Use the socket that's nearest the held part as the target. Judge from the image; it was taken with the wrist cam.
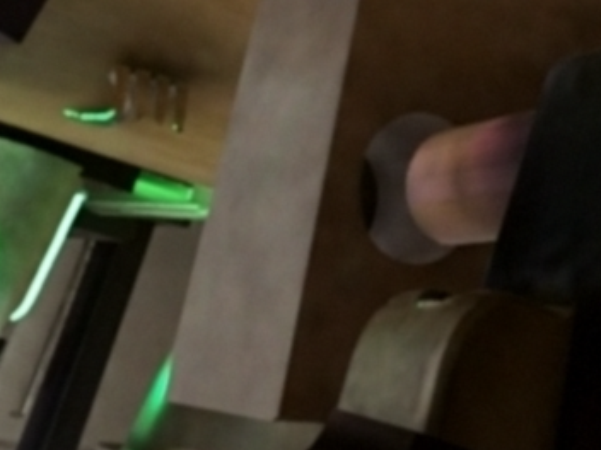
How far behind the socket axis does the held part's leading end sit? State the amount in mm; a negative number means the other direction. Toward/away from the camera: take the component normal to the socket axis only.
-2.2

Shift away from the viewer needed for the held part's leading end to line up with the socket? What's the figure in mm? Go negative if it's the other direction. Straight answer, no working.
2.2

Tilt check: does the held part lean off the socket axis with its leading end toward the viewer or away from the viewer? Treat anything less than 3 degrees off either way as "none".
none

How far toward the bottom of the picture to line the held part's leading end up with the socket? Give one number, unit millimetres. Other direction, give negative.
-0.5

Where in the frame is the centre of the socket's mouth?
[420, 186]

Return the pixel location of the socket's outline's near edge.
[357, 194]

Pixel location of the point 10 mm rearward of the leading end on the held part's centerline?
[492, 179]

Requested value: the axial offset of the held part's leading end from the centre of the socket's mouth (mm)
11.1

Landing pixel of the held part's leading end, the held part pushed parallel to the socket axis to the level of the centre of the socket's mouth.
[407, 192]

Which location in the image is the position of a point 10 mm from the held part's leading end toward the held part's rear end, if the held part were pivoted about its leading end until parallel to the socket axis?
[492, 180]
